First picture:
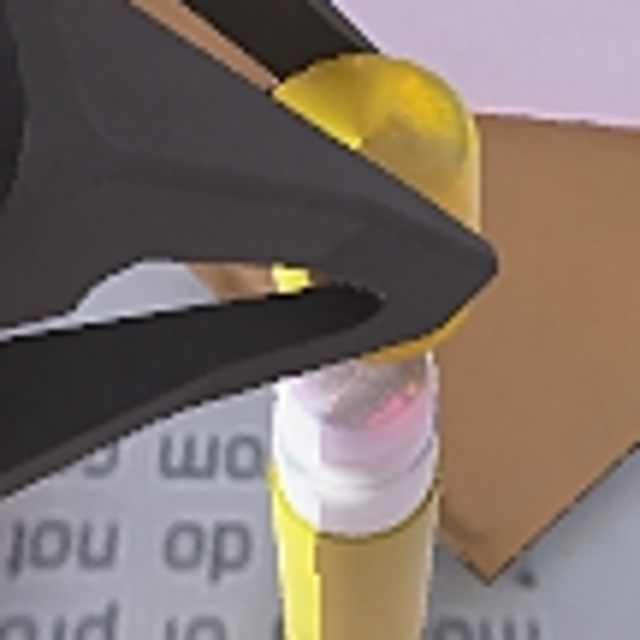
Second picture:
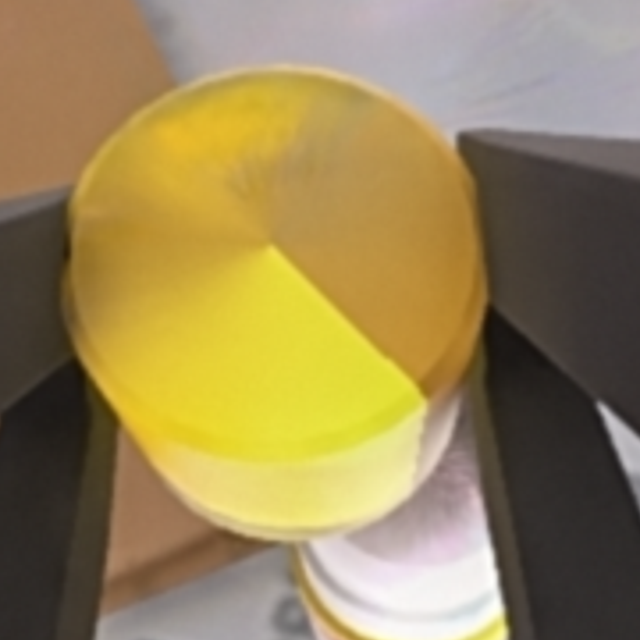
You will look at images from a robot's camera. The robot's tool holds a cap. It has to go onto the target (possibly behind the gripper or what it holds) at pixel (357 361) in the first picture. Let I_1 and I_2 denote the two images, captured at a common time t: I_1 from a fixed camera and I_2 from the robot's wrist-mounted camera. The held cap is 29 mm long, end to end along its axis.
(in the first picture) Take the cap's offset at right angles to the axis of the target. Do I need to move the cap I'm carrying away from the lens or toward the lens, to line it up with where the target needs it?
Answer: I need to move it toward the lens.

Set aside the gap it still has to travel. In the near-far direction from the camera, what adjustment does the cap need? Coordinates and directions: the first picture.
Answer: Move it nearer the camera.

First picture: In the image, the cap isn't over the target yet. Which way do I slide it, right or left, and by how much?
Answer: Left, 2.3 mm

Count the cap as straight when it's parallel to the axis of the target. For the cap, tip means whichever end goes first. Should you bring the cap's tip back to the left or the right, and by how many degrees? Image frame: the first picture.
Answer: The left, 4°

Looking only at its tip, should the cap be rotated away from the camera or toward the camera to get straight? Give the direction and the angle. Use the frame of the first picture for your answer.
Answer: Toward the camera, 3°

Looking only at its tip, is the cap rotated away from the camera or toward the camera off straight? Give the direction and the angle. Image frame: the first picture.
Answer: Away from the camera, 3°
